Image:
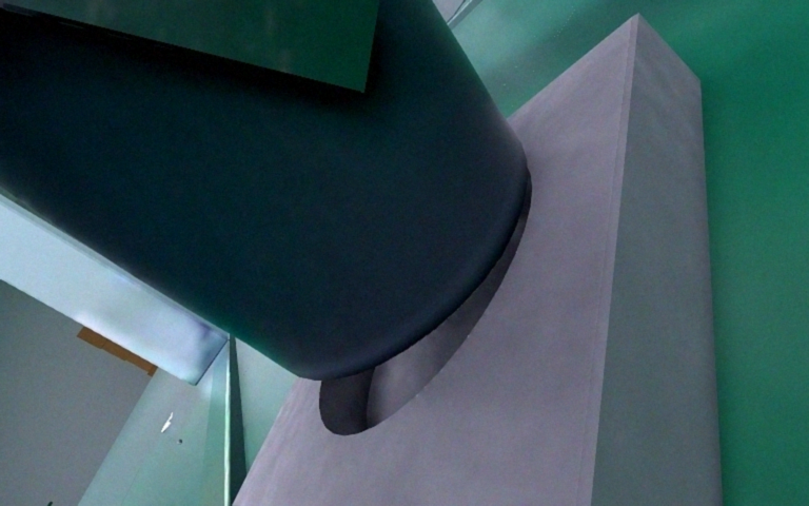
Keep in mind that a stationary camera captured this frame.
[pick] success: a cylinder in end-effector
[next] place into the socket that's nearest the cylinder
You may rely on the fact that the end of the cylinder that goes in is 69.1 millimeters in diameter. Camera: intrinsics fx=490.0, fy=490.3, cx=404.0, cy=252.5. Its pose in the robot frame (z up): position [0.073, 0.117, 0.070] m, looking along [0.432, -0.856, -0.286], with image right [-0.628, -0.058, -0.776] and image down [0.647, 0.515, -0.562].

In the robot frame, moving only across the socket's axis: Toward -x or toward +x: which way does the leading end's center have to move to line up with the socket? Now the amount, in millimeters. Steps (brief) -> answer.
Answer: Move toward the bottom of the picture ≈ 4.8 mm, along [0.88, 0.47, 0.00]
Move further from the camera ≈ -2.1 mm, along [0.47, -0.88, 0.00]
x: 4.8 × 0.88 + -2.1 × 0.47 = 3.2 mm
Answer: +x, 3.2 mm
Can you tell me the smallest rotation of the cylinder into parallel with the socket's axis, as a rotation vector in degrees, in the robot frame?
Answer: [10, 14, 0]
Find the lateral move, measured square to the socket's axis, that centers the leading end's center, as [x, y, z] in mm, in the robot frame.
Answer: [3.3, 4.1, 0.0]
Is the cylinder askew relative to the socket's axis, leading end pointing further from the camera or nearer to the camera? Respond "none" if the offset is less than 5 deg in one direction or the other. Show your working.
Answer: If it were straight, the cylinder would be seen about 76° from end-on
It's seen about 61° from end-on
Its back end leans 76 - 61 = 15° nearer to the camera, so its leading end points further from the camera
Answer: further
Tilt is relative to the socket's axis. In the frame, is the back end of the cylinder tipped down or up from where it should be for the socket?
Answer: up
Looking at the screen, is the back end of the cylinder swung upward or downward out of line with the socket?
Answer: upward
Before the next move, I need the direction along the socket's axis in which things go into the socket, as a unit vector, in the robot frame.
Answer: [0.00, 0.00, -1.00]
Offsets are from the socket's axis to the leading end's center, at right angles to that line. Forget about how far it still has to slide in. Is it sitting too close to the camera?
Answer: No
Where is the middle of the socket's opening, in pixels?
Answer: (412, 283)
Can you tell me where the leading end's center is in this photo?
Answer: (388, 239)
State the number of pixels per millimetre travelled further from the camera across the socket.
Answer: 1.5
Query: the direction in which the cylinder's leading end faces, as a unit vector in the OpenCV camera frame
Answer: [0.61, 0.60, 0.52]
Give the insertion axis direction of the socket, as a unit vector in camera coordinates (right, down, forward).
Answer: [0.78, 0.56, 0.29]
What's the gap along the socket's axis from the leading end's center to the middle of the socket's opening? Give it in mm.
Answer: 9.7 mm
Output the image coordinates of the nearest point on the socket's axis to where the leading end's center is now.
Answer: (377, 258)
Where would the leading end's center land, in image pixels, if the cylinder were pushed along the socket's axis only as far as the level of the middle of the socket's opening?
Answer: (422, 264)
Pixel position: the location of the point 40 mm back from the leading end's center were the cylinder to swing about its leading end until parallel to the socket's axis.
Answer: (229, 123)
